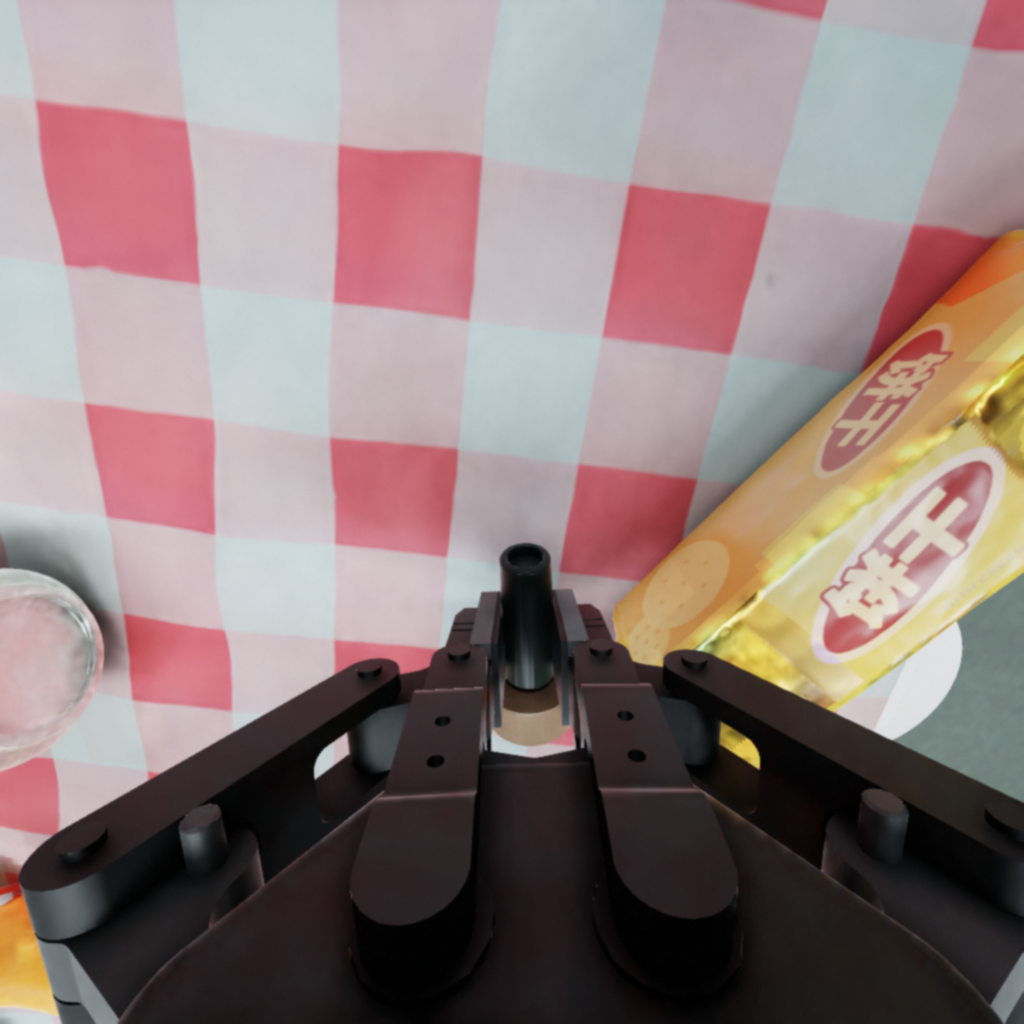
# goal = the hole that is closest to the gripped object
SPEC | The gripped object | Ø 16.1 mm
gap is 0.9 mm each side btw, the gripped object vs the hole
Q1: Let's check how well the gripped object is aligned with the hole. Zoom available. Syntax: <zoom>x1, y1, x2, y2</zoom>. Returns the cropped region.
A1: <zoom>420, 550, 670, 800</zoom>
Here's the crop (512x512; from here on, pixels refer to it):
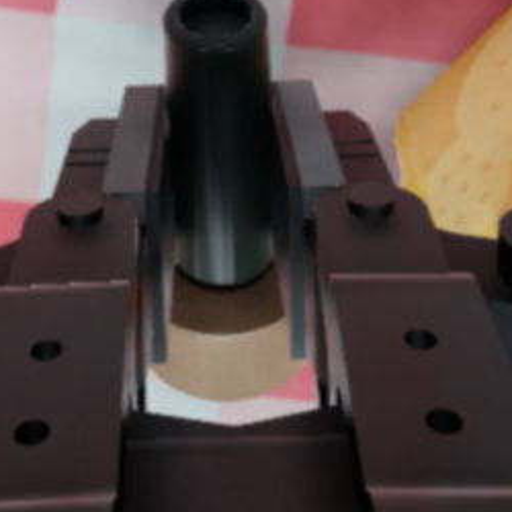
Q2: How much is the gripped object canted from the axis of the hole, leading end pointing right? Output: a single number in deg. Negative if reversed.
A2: 0
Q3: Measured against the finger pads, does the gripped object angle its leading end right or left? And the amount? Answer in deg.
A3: 0°
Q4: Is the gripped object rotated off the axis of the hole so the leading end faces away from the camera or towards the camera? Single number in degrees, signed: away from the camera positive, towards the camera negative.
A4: -4
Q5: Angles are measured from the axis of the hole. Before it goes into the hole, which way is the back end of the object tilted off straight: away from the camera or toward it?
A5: The back end is tilted 4° away from the camera.
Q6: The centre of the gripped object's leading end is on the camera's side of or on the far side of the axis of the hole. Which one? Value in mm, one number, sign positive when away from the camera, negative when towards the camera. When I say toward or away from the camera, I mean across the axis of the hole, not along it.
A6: -5
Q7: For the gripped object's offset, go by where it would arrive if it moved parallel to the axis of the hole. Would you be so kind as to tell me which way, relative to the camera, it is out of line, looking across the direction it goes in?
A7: Toward the camera
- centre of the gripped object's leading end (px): [223, 242]
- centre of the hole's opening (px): [222, 242]
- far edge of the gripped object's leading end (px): [221, 202]
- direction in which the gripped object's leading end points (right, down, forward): [0.04, 0.85, 0.52]
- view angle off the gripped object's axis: 41°
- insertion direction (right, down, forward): [0.05, 0.81, 0.59]
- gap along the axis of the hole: 6 mm
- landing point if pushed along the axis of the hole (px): [224, 267]
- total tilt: 4°
